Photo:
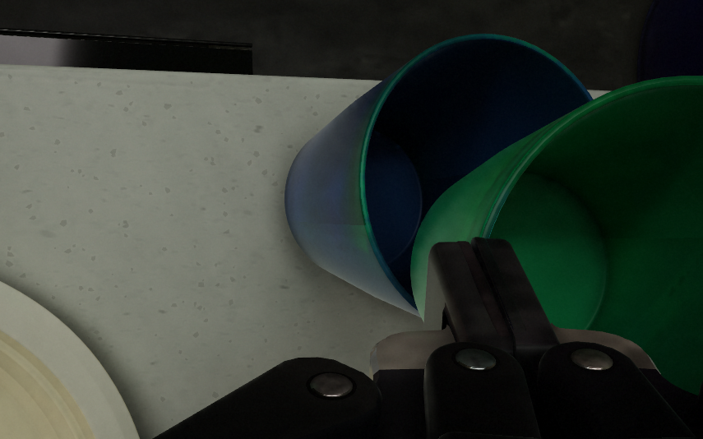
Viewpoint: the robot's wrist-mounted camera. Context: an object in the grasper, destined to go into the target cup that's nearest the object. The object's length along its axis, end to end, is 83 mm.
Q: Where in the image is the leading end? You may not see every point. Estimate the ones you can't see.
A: (510, 269)
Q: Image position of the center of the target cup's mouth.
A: (497, 184)
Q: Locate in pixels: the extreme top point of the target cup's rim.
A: (490, 38)
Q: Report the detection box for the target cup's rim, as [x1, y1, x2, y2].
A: [365, 39, 616, 334]
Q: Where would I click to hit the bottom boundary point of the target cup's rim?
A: (505, 333)
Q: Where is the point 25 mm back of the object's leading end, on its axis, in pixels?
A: (552, 278)
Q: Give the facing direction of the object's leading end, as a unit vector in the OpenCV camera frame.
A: [-0.15, 0.00, 0.99]
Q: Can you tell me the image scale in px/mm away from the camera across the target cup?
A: 3.3
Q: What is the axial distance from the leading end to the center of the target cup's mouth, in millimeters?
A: 8.2
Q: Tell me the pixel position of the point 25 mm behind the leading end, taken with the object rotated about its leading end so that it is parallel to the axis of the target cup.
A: (575, 270)
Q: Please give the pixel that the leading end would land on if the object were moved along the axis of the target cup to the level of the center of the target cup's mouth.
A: (491, 268)
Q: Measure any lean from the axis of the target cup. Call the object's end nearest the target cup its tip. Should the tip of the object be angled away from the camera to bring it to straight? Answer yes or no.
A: no
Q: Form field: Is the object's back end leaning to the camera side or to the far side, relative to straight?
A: The back end leans 14° to the camera side.
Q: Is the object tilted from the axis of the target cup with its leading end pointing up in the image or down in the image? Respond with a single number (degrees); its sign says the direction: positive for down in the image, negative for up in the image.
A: -3
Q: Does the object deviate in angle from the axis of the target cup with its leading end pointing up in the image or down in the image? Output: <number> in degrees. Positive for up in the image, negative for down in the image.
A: 3
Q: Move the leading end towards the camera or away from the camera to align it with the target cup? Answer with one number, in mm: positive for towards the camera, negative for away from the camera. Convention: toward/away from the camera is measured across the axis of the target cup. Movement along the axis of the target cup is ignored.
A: -3.2
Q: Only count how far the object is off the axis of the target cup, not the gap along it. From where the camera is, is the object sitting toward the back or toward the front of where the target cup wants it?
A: front
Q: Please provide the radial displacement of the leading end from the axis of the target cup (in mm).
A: 21.5
